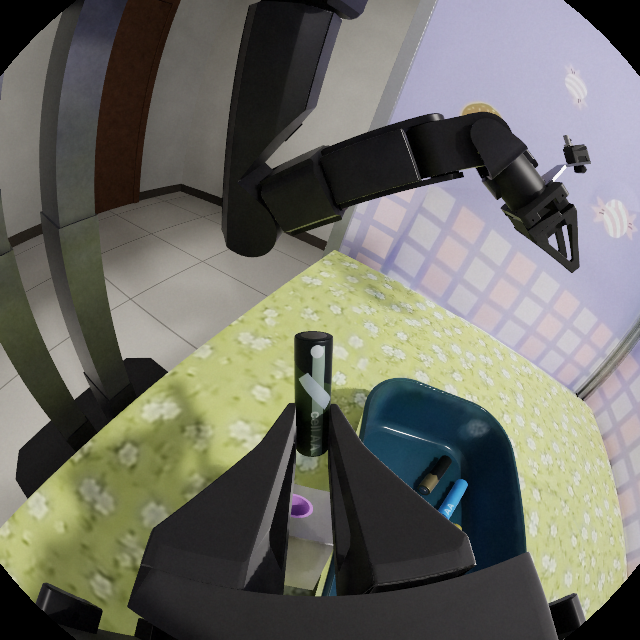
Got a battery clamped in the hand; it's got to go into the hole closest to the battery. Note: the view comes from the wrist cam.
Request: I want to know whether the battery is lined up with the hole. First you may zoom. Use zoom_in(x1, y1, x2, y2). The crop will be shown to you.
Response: zoom_in(190, 330, 450, 590)
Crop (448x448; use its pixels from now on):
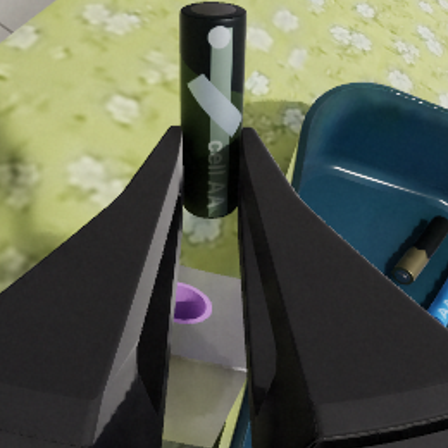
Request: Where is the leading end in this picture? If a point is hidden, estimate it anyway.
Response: [210, 206]
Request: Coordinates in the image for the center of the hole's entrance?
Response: [178, 301]
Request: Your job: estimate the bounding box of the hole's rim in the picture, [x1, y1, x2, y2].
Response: [149, 284, 206, 319]
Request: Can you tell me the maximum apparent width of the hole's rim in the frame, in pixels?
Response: 58 px
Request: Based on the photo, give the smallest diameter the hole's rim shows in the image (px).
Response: 33 px
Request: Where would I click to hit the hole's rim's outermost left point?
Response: [150, 293]
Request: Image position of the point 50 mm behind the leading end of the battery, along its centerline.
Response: [213, 11]
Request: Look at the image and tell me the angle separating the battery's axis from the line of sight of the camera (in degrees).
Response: 51°
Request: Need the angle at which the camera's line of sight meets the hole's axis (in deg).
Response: 52°
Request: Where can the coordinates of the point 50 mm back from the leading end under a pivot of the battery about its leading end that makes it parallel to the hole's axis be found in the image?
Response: [265, 10]
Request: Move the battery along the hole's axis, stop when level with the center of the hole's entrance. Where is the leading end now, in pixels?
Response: [177, 313]
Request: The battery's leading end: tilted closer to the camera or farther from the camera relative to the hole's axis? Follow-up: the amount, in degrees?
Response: farther, 14°
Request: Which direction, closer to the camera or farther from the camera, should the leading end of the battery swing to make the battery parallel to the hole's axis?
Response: closer
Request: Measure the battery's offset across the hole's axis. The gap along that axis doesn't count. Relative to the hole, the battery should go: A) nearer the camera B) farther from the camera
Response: B
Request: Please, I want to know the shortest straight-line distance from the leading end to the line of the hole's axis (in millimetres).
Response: 5.6 mm
